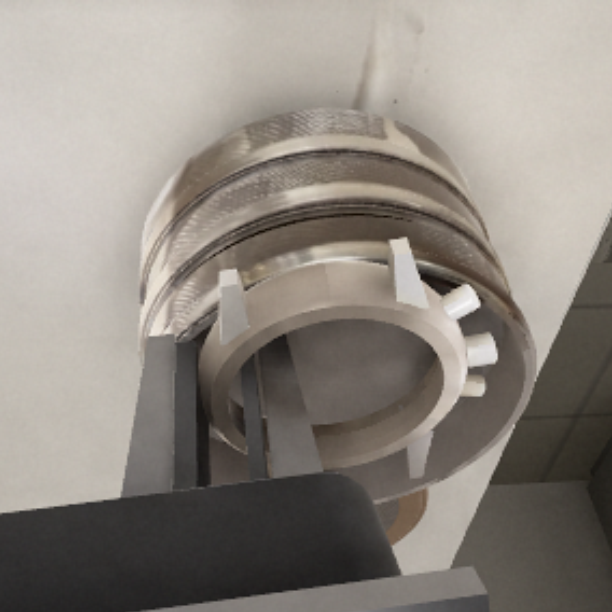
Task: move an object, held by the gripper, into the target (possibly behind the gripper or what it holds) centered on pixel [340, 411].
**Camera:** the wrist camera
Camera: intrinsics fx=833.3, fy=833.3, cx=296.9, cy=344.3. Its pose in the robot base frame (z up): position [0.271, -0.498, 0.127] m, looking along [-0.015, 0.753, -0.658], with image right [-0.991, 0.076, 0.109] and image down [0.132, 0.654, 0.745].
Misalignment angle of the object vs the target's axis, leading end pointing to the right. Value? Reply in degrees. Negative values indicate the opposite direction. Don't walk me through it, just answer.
0
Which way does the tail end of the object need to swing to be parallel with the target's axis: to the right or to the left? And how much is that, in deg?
0°
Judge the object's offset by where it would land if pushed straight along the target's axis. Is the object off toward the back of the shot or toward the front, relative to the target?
Toward the front
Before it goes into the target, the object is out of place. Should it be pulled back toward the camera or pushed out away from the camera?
Pushed out
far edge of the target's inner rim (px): (357, 504)
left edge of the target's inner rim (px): (158, 443)
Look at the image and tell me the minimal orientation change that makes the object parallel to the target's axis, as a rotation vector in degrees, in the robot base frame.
[-2, 0, 0]
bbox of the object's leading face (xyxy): [201, 255, 453, 430]
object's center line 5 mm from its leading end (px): (333, 376)
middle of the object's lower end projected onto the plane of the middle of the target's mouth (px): (327, 344)
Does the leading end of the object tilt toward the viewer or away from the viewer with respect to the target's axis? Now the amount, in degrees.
2° away
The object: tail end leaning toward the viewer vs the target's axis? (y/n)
yes
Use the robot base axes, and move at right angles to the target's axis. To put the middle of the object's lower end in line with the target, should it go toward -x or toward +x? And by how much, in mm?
1.5 mm -x
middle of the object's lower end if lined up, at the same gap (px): (342, 419)
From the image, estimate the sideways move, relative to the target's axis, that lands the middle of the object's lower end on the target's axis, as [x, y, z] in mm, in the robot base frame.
[-1.5, 18.0, 0.0]
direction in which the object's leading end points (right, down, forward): [-0.11, -0.72, 0.68]
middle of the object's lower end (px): (328, 352)
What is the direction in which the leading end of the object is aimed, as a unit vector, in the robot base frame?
[0.01, 0.03, -1.00]
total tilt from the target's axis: 2°
